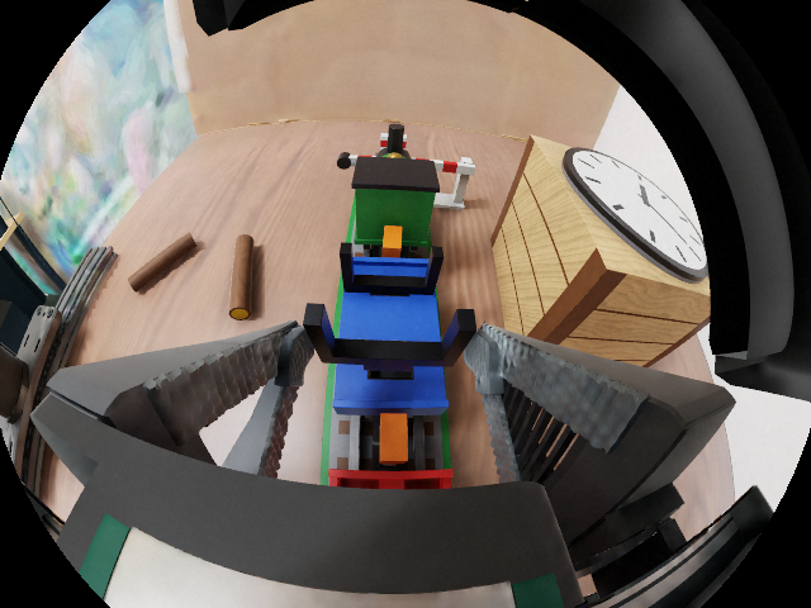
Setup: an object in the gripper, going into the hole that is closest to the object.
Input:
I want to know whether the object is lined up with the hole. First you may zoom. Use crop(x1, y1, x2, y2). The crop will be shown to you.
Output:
crop(310, 260, 450, 400)
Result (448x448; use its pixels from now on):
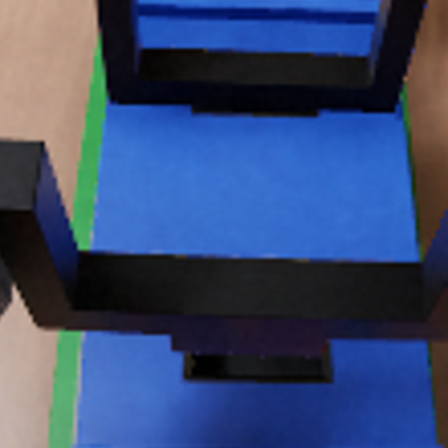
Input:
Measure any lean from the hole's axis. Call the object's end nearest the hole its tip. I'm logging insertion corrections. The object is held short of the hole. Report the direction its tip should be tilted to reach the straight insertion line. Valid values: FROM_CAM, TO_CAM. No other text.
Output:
TO_CAM
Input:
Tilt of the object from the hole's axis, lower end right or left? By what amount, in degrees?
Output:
0°
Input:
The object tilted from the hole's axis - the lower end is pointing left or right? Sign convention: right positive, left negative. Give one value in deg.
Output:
0
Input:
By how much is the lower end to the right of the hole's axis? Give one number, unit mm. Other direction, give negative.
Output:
-1.7
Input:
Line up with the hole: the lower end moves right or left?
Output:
right
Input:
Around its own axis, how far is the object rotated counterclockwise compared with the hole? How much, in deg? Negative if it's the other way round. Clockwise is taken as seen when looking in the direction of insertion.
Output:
-1
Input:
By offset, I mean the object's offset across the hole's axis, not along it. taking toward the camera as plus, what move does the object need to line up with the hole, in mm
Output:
-6.8 mm
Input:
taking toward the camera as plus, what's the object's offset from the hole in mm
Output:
+6.8 mm
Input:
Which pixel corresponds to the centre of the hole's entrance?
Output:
[257, 348]
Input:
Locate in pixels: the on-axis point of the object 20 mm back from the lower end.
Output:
[251, 276]
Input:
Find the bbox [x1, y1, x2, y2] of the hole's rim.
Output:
[188, 319, 325, 376]
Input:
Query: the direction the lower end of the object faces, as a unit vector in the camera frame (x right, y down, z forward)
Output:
[-0.08, 0.52, 0.85]
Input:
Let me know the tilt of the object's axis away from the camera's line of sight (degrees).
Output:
20°
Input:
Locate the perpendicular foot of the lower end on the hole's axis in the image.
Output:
[264, 290]
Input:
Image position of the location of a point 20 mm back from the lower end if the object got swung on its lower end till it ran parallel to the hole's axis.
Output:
[253, 268]
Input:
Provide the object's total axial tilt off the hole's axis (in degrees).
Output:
3°
